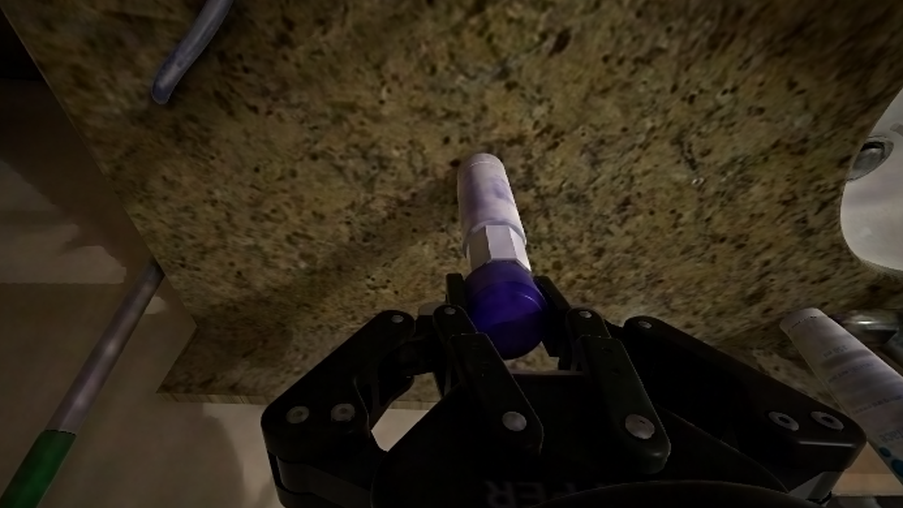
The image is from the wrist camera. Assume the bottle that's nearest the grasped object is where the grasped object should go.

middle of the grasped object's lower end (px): [496, 296]
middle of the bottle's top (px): [500, 281]
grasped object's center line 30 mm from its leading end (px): [508, 327]
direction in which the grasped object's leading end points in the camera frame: [-0.02, -0.38, 0.93]
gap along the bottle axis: 9.4 mm
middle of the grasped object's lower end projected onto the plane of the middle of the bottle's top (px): [493, 282]
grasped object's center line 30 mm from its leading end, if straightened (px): [505, 347]

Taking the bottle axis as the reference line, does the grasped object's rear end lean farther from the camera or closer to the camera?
closer

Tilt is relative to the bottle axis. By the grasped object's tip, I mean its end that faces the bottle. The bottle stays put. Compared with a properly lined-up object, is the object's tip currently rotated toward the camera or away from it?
The tip is rotated 20.5° away from the camera.

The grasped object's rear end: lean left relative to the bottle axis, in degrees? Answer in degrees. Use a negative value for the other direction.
-5.8

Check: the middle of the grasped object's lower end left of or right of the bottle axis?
left

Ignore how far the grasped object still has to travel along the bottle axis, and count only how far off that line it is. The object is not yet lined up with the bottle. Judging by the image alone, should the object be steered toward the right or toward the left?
Toward the right

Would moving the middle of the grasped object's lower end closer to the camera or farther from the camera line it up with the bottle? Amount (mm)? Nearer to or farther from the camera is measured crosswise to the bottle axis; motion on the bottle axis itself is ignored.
closer, 0.1 mm
